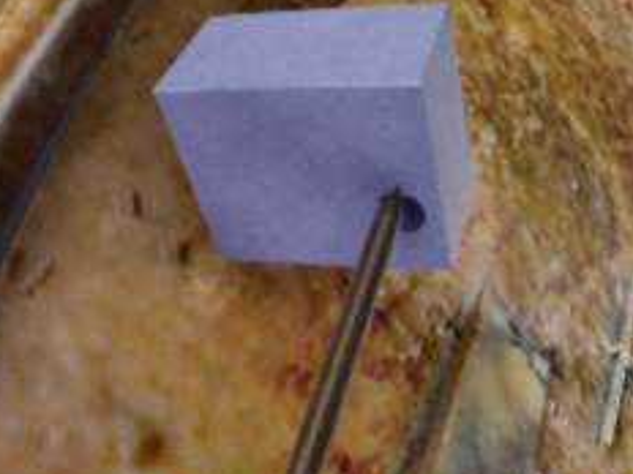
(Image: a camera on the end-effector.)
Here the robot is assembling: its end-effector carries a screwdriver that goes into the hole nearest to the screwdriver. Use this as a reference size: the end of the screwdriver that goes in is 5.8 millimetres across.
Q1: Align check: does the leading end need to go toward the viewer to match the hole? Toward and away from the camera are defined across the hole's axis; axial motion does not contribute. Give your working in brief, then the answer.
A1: Leading end at (398, 187), hole at (400, 213)
Gap along the axis ≈ 0.7 mm
Pushed straight in, it lands at (399, 185)
Its miss has a component of 26.1 px toward the viewer
Scale that way ≈ 3.38 px/mm
Offset = 26.1 / 3.38 = 7.7 mm
Final answer: No
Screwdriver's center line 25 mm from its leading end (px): (369, 274)
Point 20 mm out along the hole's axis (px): (378, 281)
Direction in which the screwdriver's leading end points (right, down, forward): [0.20, -0.67, 0.72]
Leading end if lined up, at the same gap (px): (399, 215)
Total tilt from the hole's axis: 0 degrees
